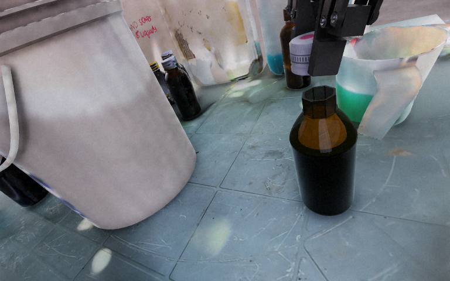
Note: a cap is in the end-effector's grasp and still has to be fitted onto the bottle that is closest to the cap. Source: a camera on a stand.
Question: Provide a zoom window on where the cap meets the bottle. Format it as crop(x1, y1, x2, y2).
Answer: crop(260, 10, 380, 130)
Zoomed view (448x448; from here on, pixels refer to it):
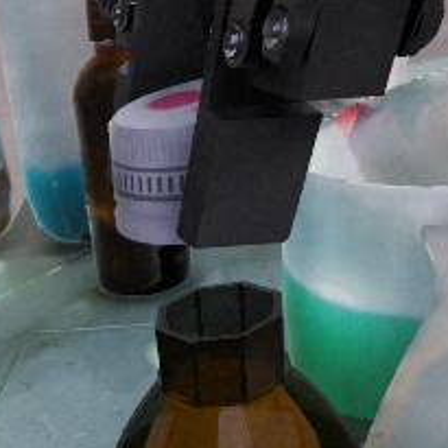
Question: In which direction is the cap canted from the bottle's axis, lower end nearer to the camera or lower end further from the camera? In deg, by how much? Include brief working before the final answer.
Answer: Lower end at (201, 210)
10 mm back along its center line: (199, 152)
If it were straight, that would be at (197, 153)
The difference has a component of 0.5 px further from the camera
At about 1.97 px/mm, that's 0.5 / 1.97 = 0.3 mm
Its top leans asin(0.3 / 10) = 2° that way, so its lower end points nearer to the camera
So: Nearer, 2°
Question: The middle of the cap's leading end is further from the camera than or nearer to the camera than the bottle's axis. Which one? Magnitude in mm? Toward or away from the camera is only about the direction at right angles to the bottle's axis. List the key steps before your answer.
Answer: Lower end at (201, 210), bottle at (218, 310)
Gap along the axis ≈ 20.5 mm
Pushed straight on, it lands at (209, 313)
Its miss has a component of 1.8 px nearer to the camera
Scale that way ≈ 2.5 px/mm
Offset = 1.8 / 2.5 = 0.7 mm
So: Nearer, 0.7 mm
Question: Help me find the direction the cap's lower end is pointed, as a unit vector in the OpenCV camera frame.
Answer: [0.27, 0.79, 0.56]
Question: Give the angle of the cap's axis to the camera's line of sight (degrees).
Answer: 70°
